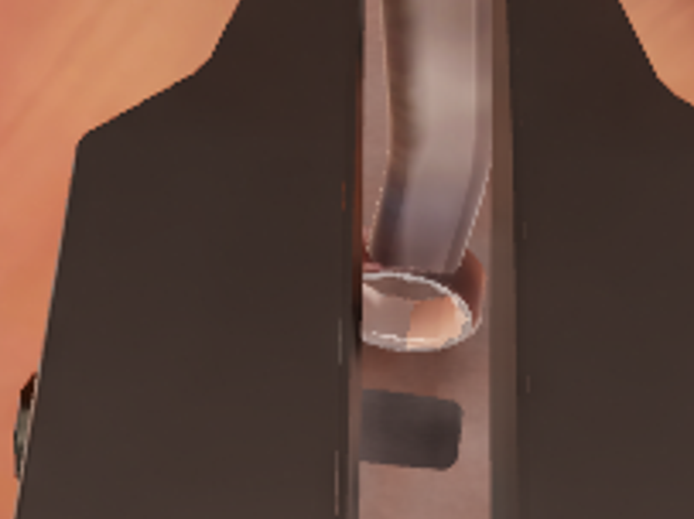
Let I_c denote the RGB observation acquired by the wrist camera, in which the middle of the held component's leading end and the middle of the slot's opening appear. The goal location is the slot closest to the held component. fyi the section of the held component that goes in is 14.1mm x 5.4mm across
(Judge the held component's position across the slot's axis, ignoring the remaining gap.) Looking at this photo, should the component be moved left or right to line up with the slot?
It should be moved left.

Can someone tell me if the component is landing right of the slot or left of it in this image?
It's landing right of it.

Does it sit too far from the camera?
Yes.

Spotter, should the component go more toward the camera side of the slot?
Yes

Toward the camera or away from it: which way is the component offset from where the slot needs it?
Away
